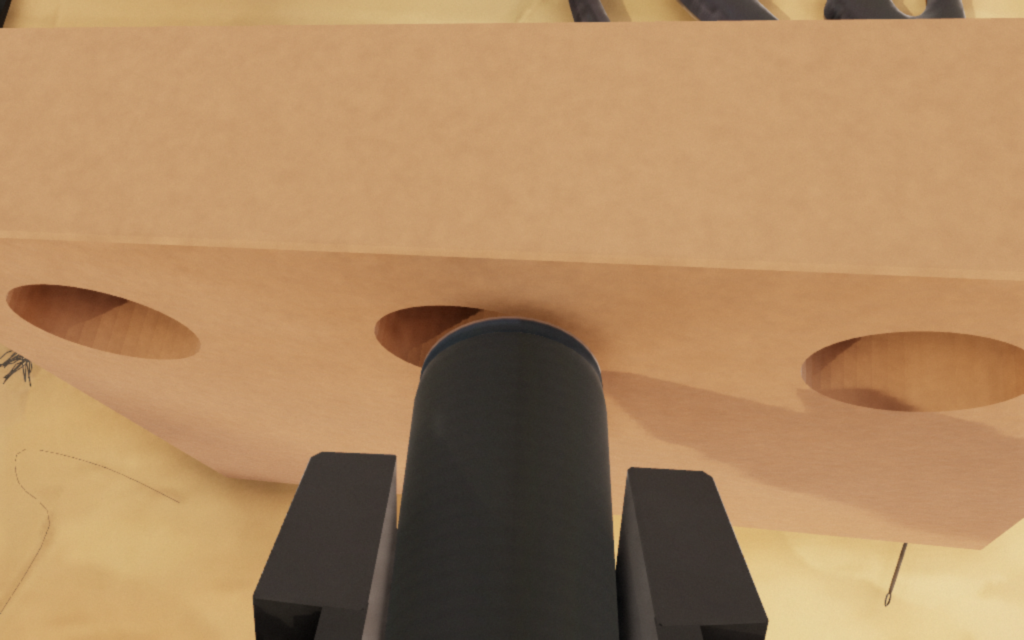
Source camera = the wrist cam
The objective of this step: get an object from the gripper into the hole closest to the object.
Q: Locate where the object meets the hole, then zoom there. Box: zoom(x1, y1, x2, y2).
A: zoom(240, 100, 780, 640)
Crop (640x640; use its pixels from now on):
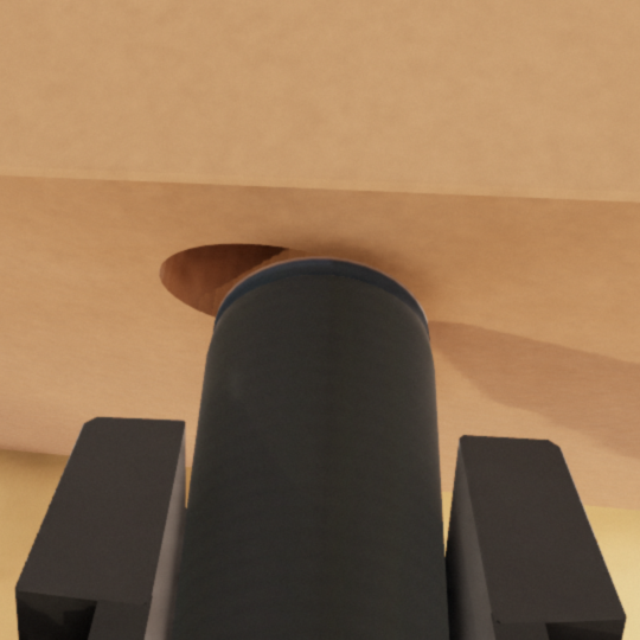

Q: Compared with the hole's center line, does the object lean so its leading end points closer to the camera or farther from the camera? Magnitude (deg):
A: farther, 24 degrees

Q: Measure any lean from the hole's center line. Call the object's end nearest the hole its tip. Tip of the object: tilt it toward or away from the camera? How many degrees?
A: Toward, 24°

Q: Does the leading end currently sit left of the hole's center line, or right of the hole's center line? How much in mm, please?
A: right, 5 mm

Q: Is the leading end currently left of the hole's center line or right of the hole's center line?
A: right

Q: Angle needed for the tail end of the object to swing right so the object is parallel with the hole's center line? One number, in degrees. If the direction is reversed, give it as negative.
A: -4

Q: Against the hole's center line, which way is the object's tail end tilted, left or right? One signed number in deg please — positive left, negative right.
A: -4

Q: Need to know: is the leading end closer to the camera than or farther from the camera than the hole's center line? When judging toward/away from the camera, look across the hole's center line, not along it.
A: closer

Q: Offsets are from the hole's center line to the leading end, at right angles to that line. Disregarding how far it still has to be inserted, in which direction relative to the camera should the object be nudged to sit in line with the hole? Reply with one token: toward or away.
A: away
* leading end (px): [321, 332]
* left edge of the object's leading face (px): [214, 321]
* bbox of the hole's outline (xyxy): [159, 243, 399, 336]
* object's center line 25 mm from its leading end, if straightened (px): [281, 615]
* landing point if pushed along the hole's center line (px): [328, 281]
